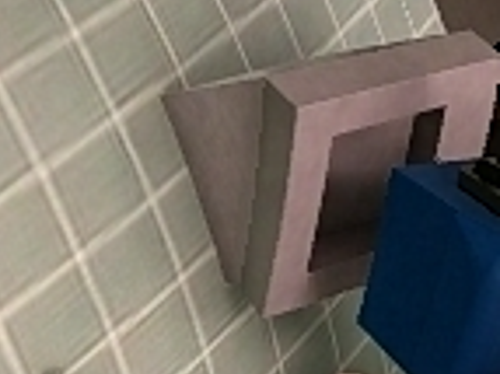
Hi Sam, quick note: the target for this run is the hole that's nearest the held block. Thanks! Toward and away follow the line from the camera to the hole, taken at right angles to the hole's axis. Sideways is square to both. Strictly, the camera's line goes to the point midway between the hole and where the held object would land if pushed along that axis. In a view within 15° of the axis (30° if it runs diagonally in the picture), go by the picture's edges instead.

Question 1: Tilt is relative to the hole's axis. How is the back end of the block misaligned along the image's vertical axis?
Tilted up

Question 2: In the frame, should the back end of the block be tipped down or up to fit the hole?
down

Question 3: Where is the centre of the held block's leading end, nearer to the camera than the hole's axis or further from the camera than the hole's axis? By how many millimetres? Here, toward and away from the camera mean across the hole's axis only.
Can't tell exactly from this view: somewhere between 7.0 mm nearer and 5.0 mm further. A closer look or another angle would help.

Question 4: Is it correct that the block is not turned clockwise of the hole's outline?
No

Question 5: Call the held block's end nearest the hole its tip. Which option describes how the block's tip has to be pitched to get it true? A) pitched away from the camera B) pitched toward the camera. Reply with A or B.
B

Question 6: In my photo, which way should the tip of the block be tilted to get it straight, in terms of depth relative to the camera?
Toward the camera
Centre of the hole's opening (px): [378, 191]
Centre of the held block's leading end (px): [424, 240]
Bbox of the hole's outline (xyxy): [305, 104, 446, 273]
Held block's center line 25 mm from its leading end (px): [464, 273]
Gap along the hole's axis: 30.8 mm
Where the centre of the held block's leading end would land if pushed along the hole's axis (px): [383, 191]
